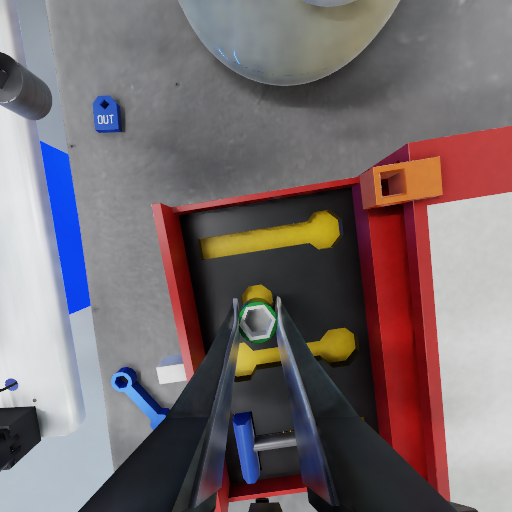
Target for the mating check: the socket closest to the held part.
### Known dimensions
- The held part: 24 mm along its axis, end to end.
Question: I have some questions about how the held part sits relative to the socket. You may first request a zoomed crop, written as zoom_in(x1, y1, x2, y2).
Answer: zoom_in(220, 280, 320, 380)
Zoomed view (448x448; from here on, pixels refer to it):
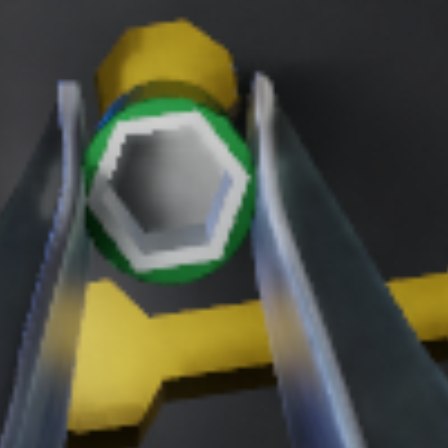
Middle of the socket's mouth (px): x=166, y=92
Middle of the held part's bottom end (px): x=166, y=152
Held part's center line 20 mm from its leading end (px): x=167, y=182
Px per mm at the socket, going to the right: 5.8
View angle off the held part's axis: 10 degrees
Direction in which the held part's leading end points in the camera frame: [0.00, 0.14, 0.99]
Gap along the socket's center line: 0.0162 m
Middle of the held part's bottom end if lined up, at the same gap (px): x=166, y=128

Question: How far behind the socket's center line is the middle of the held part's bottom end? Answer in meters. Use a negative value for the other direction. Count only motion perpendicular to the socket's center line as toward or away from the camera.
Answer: 0.0037

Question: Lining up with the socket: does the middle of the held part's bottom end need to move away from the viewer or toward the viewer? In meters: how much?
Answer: Toward, 0.0037 m

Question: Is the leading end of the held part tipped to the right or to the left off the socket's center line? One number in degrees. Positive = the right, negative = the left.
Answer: 0

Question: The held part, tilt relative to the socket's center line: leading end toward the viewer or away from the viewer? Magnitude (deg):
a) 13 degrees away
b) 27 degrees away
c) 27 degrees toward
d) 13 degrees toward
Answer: a
